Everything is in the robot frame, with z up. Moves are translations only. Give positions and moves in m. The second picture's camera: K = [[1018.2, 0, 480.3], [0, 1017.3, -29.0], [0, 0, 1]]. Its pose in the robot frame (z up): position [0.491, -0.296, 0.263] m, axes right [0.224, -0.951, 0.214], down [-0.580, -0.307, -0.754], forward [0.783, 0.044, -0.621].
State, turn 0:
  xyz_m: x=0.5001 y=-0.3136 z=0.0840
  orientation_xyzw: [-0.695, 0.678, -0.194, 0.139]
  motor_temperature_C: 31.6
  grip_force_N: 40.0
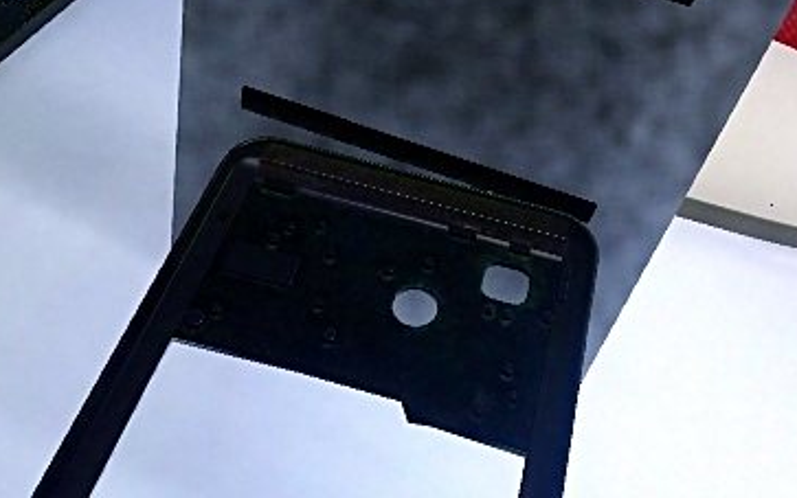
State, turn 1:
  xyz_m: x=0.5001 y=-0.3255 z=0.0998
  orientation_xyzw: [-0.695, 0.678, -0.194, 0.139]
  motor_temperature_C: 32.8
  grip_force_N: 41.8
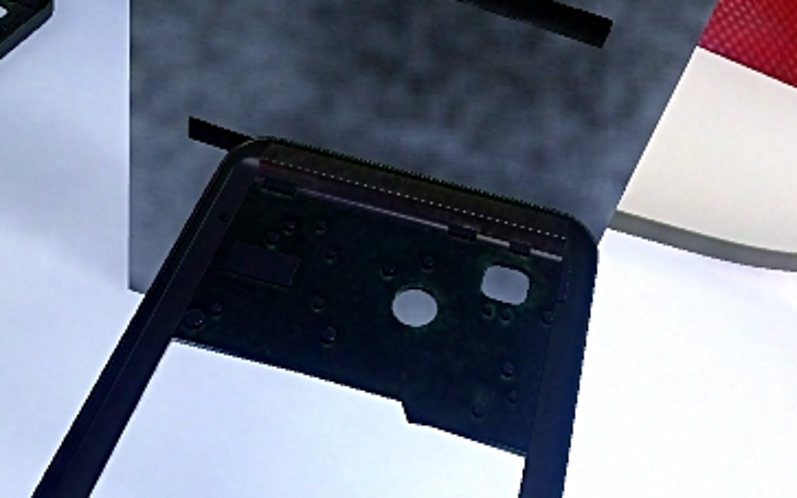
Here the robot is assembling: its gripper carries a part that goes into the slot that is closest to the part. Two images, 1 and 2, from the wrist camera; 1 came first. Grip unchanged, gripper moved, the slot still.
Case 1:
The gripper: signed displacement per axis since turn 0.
x=0.0000 y=-0.0119 z=0.0158

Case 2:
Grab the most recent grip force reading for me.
41.8 N
